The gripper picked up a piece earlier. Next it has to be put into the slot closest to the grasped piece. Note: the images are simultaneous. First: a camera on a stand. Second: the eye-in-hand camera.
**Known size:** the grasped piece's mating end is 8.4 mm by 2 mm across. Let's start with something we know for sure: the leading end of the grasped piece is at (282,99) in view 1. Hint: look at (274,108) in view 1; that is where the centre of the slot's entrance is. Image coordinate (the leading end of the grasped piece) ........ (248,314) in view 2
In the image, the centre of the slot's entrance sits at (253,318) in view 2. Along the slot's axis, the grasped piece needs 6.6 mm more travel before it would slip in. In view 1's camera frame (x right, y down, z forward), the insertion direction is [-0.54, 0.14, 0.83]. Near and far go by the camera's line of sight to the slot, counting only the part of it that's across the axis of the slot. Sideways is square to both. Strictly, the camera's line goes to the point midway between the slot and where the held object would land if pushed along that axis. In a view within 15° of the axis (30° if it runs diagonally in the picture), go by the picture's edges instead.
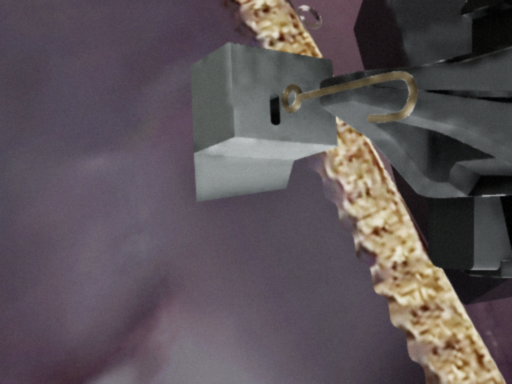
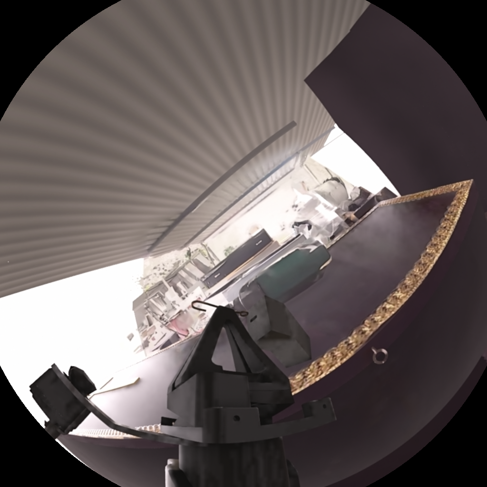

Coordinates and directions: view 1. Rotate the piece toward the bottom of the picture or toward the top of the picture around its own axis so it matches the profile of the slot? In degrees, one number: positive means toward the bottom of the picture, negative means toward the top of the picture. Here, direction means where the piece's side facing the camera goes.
2
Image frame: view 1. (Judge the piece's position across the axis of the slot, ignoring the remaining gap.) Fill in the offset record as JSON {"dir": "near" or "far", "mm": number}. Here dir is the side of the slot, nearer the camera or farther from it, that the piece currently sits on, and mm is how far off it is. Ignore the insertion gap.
{"dir": "near", "mm": 1.1}
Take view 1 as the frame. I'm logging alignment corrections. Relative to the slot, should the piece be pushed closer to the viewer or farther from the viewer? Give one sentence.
It should be pushed farther from the viewer.
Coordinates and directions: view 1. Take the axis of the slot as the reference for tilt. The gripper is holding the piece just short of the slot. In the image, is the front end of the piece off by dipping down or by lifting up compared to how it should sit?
up
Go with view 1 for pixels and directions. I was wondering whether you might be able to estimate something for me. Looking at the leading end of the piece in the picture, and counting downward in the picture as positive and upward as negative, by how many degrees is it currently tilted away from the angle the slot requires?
-9°
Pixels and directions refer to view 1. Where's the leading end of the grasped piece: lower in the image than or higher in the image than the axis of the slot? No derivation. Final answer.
Higher
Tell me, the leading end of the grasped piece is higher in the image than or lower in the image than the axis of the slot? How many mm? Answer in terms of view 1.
Higher, 1.5 mm
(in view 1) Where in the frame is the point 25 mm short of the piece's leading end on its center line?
(342,89)
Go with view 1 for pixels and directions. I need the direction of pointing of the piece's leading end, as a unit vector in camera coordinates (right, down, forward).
[-0.59, 0.00, 0.81]
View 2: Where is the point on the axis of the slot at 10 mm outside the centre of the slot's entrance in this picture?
(244,315)
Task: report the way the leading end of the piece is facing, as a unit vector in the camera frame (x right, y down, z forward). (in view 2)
[0.88, 0.34, 0.33]
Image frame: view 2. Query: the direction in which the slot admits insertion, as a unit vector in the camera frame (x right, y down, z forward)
[0.81, 0.47, 0.34]
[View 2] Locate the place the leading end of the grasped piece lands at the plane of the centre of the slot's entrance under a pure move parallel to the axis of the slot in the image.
(254,316)
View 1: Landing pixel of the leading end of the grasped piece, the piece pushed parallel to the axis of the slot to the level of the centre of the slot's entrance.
(269,105)
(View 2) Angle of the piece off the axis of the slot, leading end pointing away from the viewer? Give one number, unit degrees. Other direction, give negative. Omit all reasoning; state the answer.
-3
